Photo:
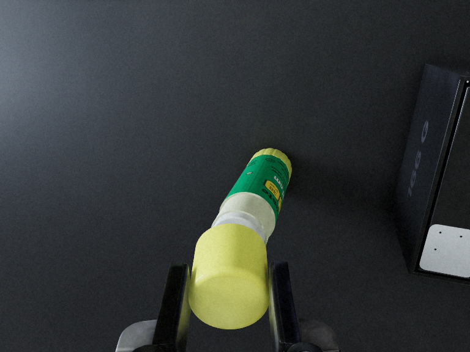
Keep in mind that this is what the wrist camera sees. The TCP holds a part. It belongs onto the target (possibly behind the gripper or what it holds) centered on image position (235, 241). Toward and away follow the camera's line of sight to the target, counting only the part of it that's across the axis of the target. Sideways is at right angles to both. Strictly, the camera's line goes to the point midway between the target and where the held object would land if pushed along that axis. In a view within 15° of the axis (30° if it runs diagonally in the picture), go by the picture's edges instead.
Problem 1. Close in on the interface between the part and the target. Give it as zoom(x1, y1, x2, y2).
zoom(160, 180, 300, 320)
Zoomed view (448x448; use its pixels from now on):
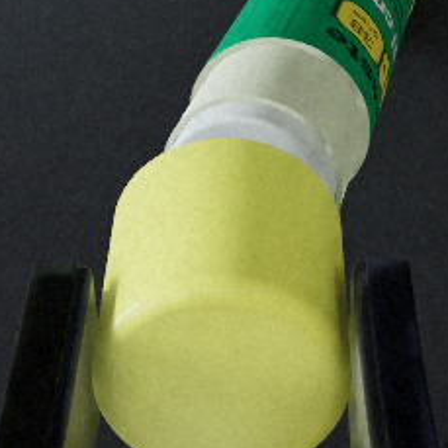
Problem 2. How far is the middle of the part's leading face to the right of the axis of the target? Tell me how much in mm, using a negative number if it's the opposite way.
0
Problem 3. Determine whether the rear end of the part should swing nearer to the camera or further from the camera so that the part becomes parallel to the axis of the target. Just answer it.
Nearer
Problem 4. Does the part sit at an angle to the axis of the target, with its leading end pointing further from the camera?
No
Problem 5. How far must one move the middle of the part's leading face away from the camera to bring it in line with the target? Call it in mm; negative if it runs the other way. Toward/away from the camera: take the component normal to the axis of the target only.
0
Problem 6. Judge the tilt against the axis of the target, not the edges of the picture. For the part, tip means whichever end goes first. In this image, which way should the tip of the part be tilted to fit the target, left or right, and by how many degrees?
Right, 14 degrees
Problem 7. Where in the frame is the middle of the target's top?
(243, 197)
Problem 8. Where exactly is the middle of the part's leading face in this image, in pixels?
(227, 232)
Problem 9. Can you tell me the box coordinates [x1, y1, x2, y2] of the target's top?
[159, 116, 330, 274]
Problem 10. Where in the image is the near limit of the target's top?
(276, 126)
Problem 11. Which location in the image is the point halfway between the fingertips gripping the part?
(223, 317)
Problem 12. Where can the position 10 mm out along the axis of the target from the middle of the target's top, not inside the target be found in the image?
(226, 231)
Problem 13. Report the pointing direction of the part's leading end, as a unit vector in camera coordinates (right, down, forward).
[0.02, -0.46, 0.89]
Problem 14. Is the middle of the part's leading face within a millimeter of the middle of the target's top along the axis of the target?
No
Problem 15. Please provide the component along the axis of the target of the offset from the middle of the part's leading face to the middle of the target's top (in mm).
10
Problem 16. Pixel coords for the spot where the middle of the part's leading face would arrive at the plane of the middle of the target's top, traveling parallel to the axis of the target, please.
(243, 197)
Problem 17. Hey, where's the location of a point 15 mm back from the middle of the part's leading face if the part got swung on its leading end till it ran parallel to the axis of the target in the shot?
(199, 291)
